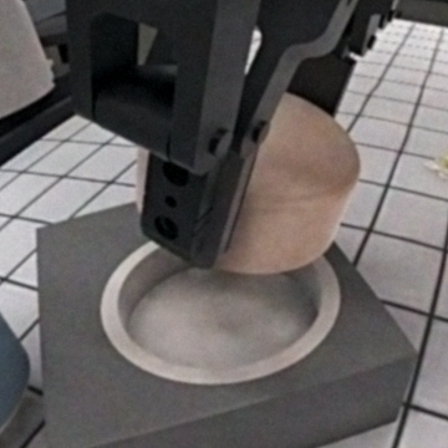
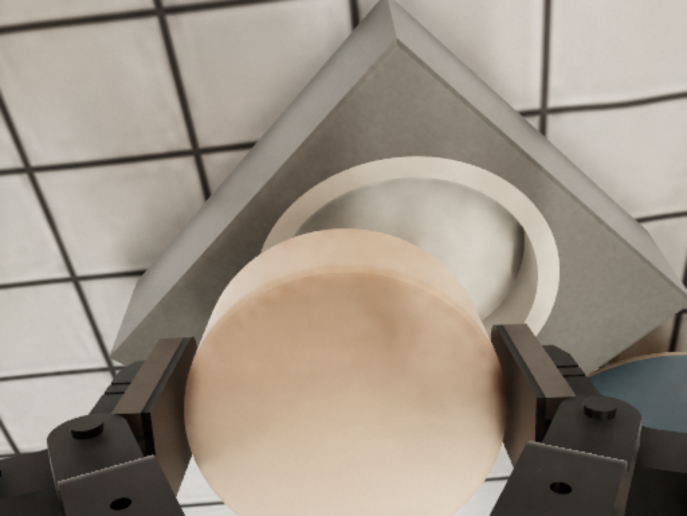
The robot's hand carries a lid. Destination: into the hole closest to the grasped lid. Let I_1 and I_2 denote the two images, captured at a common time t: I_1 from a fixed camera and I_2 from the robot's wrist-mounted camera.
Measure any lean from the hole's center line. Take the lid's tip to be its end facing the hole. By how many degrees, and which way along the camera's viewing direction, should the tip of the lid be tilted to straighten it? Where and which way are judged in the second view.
16° toward the camera
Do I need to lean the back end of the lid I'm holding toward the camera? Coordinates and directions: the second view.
No.
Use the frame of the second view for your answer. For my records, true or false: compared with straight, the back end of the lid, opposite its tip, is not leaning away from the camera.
True
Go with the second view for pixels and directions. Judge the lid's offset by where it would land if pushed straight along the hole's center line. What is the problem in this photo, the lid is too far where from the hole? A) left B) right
A
